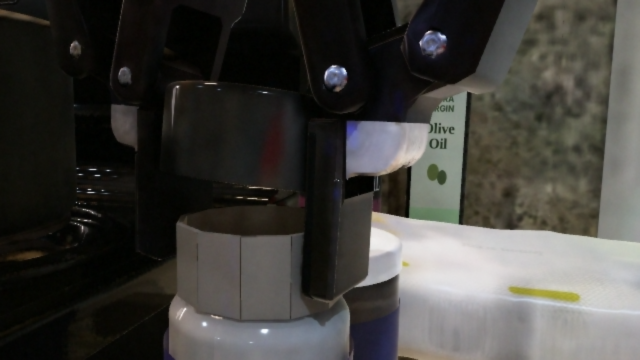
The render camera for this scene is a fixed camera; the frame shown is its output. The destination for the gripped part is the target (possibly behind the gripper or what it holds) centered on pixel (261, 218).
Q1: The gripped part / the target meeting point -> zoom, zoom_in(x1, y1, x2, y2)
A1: zoom_in(120, 10, 410, 300)
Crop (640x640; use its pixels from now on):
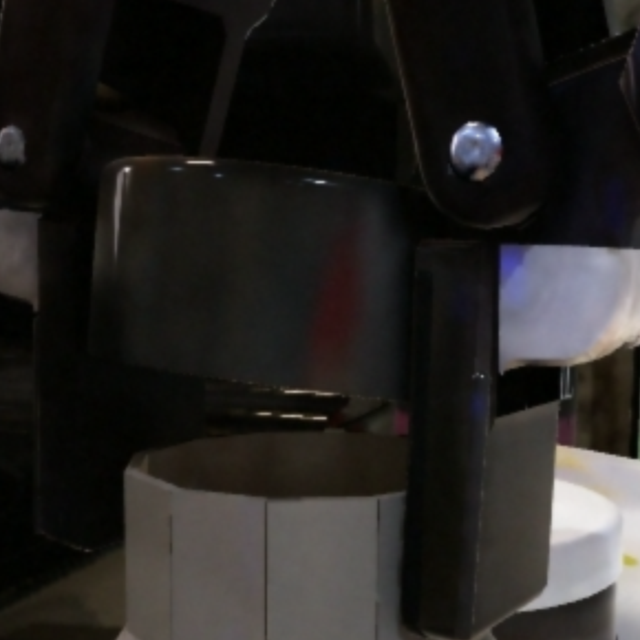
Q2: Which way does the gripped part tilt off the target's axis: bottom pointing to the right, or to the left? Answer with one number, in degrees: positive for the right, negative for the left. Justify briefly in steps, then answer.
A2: Bottom at (298, 385)
20 mm back along its center line: (316, 202)
If it were straight, that would be at (299, 200)
The difference has a component of 16.9 px to the right
At about 9.33 px/mm, that's 16.9 / 9.33 = 1.8 mm
Its back end leans asin(1.8 / 20) = 5° that way, so its bottom points to the left
Answer: -5
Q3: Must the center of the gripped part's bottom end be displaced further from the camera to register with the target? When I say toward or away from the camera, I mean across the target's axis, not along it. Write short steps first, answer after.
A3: Bottom at (298, 385), target at (313, 459)
Gap along the axis ≈ 7.7 mm
Pushed straight on, it lands at (298, 454)
Its miss has a component of 5.0 px further from the camera
Scale that way ≈ 1.78 px/mm
Offset = 5.0 / 1.78 = 2.8 mm
Answer: no
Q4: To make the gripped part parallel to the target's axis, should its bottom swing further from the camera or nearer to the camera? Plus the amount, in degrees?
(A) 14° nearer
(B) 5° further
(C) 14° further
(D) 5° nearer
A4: B
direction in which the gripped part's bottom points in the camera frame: [-0.10, 1.00, 0.02]
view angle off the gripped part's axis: 88°
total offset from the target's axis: 3.2 mm
